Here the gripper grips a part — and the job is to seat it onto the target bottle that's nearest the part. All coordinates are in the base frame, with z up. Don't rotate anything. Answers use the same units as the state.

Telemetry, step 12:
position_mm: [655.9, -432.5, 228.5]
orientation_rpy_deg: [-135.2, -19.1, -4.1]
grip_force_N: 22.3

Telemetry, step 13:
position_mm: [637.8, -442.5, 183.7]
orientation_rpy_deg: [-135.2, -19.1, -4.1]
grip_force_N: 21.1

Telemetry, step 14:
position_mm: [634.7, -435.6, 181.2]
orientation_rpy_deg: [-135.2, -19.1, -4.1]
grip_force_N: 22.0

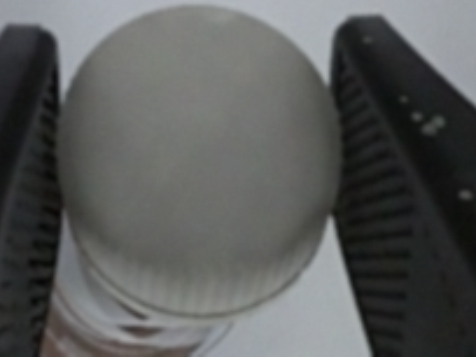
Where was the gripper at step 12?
[655.9, -432.5, 228.5]
